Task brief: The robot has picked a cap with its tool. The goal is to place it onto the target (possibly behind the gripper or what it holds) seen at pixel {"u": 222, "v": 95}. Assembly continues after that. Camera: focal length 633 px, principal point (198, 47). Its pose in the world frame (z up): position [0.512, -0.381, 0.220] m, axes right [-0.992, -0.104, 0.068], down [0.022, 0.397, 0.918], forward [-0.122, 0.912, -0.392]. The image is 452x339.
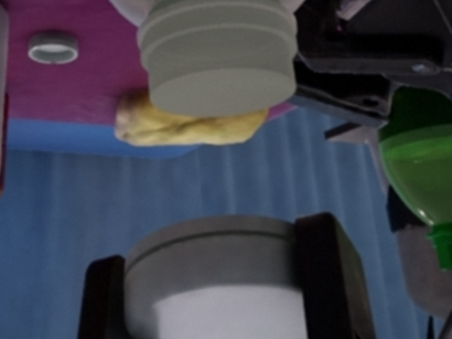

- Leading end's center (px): (224, 263)
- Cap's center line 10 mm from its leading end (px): (228, 315)
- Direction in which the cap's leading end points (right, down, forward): [-0.04, -0.73, 0.69]
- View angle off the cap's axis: 66°
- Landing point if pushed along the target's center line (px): (210, 78)
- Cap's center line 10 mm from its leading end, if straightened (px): (229, 318)
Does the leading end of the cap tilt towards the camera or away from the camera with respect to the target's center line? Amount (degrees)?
Away, 20°
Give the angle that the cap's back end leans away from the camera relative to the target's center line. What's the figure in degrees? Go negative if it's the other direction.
-20
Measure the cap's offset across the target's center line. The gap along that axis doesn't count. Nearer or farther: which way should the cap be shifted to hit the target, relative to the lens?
Farther
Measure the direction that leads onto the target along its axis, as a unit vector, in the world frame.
[0.00, 0.00, -1.00]
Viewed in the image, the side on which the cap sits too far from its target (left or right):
Left
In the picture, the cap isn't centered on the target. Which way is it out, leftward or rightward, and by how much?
Leftward, 2.6 mm
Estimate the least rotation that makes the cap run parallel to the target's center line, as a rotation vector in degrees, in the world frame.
[-20, -3, 0]
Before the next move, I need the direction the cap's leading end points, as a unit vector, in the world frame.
[-0.06, 0.34, -0.94]
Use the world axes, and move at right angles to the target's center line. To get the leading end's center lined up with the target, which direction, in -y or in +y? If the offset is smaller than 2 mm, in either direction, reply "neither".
+y
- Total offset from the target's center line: 12.3 mm
